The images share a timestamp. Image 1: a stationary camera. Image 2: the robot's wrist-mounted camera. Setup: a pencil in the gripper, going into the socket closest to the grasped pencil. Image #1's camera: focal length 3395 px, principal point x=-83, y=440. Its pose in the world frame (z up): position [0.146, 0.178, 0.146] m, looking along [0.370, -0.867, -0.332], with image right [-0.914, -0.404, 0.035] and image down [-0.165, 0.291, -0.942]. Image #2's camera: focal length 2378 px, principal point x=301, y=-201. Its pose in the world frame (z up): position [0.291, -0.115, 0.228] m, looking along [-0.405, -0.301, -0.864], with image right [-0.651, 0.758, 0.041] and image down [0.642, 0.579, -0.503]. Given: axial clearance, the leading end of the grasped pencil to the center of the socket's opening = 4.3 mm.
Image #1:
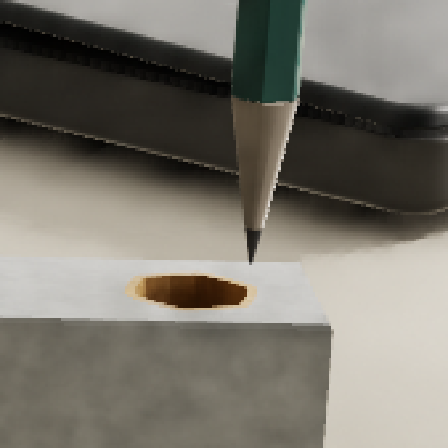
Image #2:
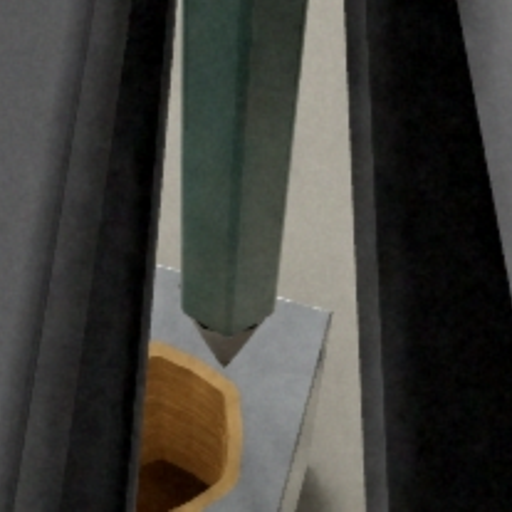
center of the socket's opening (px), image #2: x=153, y=435
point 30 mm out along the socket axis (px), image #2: x=148, y=314
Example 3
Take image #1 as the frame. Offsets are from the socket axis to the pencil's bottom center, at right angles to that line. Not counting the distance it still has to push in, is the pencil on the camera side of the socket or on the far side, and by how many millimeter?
On the camera side, 3.3 mm.
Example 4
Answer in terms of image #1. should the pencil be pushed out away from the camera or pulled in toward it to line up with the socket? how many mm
pushed out away from the camera, 3.3 mm
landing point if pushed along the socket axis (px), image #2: x=223, y=381
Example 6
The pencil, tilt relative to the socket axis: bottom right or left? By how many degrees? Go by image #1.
left, 0.7°
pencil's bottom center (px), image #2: x=224, y=365
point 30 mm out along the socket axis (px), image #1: x=209, y=12
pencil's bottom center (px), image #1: x=250, y=263
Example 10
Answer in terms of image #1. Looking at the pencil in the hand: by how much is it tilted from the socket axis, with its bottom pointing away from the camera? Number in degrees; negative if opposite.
-0.1
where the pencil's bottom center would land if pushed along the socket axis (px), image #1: x=247, y=303
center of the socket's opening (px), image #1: x=191, y=291
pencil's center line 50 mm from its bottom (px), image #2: x=238, y=106
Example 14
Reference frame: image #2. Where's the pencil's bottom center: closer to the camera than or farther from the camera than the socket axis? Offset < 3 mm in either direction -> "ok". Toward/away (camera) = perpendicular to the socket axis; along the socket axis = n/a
farther
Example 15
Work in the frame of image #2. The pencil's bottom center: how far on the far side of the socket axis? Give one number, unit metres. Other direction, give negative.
0.0042
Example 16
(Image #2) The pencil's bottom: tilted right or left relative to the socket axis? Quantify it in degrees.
left, 0.2°
